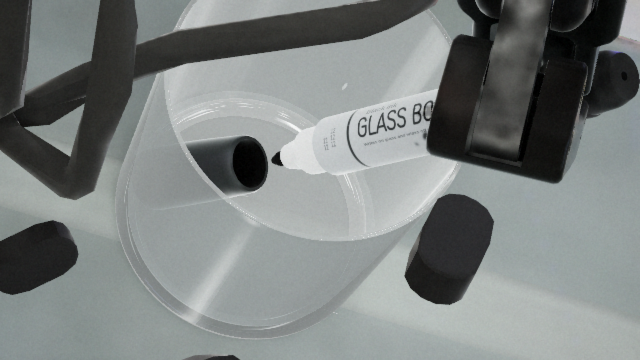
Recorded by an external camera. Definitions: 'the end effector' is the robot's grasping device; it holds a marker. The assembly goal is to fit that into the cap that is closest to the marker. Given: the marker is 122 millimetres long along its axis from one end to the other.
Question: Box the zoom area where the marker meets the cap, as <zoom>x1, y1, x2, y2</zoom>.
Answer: <zoom>210, 90, 380, 260</zoom>
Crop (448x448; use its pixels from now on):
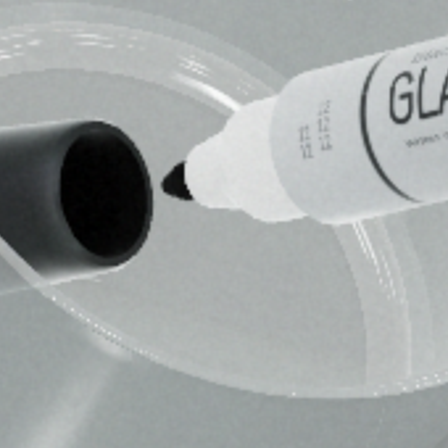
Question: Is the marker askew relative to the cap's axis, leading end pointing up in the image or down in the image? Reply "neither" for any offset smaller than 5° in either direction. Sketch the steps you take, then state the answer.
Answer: Leading end at (165, 186)
30 mm back along its center line: (366, 137)
If it were straight, that would be at (387, 150)
The difference has a component of 15.8 px up in the image
At about 10.02 px/mm, that's 15.8 / 10.02 = 1.6 mm
Its back end leans asin(1.6 / 30) = 3° that way, so its leading end points down in the image
So: neither
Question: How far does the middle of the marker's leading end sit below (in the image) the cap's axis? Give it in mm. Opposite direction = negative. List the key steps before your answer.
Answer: Leading end at (165, 186), cap at (103, 193)
Gap along the axis ≈ 7.2 mm
Pushed straight in, it lands at (114, 194)
Its miss has a component of 2.3 px down in the image
Scale that way ≈ 9.6 px/mm
Offset = 2.3 / 9.6 = 0.2 mm
So: +0.2
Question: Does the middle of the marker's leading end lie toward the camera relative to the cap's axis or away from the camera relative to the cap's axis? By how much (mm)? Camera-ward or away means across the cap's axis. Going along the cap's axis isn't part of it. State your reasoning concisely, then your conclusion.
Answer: Leading end at (165, 186), cap at (103, 193)
Gap along the axis ≈ 7.2 mm
Pushed straight in, it lands at (114, 194)
Its miss has a component of 10.5 px away from the camera
Scale that way ≈ 6.44 px/mm
Offset = 10.5 / 6.44 = 1.6 mm
So: 1.6 mm away
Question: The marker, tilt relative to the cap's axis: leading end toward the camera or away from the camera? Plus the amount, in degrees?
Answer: 5° away
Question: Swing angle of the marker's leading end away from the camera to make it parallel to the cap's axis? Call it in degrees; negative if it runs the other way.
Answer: -5
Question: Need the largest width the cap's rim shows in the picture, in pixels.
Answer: 129
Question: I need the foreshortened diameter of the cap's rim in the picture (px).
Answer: 86
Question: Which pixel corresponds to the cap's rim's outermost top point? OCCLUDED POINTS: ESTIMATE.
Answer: (93, 130)
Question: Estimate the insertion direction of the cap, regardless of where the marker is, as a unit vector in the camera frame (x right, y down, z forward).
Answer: [-0.75, 0.11, 0.65]
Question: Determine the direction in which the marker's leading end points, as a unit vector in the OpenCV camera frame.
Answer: [-0.68, 0.15, 0.71]
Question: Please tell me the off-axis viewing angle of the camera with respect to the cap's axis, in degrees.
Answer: 48
